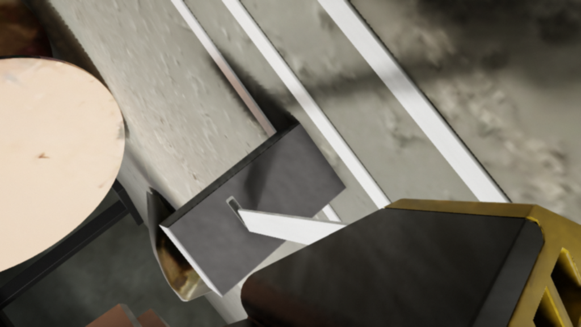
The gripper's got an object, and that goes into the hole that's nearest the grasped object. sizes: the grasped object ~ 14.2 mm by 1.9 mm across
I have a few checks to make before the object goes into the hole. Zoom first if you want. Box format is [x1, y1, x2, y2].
[210, 170, 310, 270]
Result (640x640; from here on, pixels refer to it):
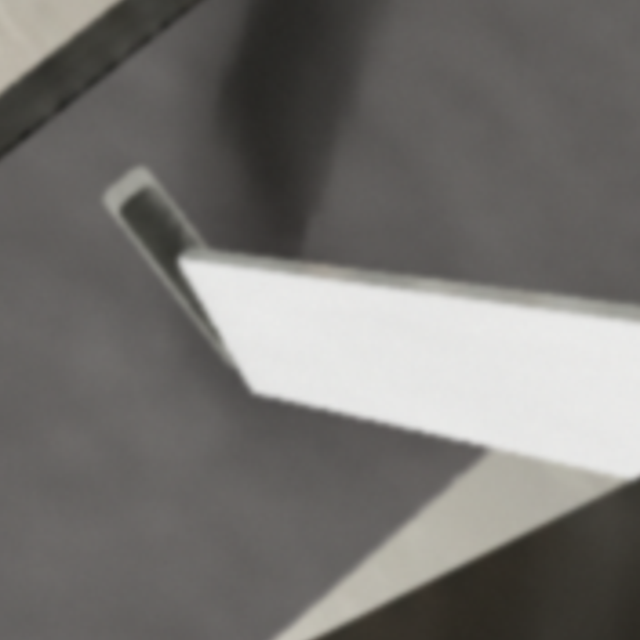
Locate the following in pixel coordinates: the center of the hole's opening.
[188, 267]
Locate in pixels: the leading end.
[223, 320]
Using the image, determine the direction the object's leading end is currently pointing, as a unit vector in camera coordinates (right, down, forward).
[-0.44, 0.03, 0.90]
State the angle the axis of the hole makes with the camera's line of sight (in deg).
15°
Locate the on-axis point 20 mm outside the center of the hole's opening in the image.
[252, 273]
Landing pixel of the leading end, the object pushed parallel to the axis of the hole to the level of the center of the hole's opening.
[210, 318]
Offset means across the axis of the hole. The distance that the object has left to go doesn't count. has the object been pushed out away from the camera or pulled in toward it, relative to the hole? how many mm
pushed out away from the camera, 2.7 mm
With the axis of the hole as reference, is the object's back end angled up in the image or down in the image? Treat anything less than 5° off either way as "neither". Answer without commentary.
neither
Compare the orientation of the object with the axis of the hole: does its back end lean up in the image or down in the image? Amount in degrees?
Down, 1°
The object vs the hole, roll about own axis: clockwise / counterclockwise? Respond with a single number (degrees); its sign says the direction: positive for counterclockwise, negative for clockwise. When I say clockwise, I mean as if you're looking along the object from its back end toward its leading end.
-7
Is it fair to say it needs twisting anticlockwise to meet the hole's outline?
Yes
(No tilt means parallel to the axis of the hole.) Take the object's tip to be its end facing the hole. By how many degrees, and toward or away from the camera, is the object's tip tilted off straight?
5 degrees, toward the camera.
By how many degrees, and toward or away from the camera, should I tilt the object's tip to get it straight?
5 degrees, away from the camera.
